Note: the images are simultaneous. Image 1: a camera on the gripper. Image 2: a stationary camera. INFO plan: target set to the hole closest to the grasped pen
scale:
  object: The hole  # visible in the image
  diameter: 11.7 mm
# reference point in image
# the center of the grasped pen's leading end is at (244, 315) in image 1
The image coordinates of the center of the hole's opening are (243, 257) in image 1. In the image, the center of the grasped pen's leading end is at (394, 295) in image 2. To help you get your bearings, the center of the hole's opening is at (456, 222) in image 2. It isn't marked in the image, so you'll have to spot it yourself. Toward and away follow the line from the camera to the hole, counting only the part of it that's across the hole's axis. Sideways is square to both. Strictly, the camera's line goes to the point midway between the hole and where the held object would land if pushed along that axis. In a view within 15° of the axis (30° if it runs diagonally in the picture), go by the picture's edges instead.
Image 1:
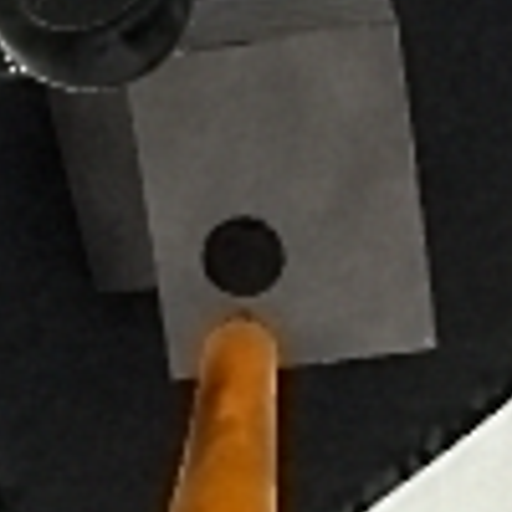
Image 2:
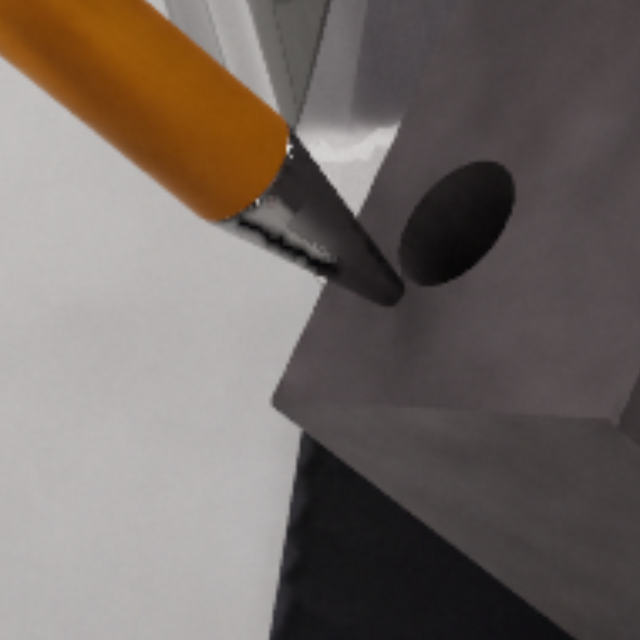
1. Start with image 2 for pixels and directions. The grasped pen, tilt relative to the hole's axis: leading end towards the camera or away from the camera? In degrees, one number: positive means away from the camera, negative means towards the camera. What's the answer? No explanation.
-1

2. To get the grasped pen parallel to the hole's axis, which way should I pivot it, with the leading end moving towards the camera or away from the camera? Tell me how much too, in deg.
1° away

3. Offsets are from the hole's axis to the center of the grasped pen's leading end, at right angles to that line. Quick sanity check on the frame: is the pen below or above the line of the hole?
Below
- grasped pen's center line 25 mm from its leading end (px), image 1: (239, 371)
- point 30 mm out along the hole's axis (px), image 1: (239, 322)
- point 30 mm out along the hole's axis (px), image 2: (202, 7)
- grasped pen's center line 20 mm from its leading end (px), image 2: (224, 154)
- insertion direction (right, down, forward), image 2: [0.67, 0.54, 0.50]
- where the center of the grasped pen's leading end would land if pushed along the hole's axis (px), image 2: (409, 307)
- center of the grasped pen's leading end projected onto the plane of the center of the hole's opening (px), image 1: (244, 311)

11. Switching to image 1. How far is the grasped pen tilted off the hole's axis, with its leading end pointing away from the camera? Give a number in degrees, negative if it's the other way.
0
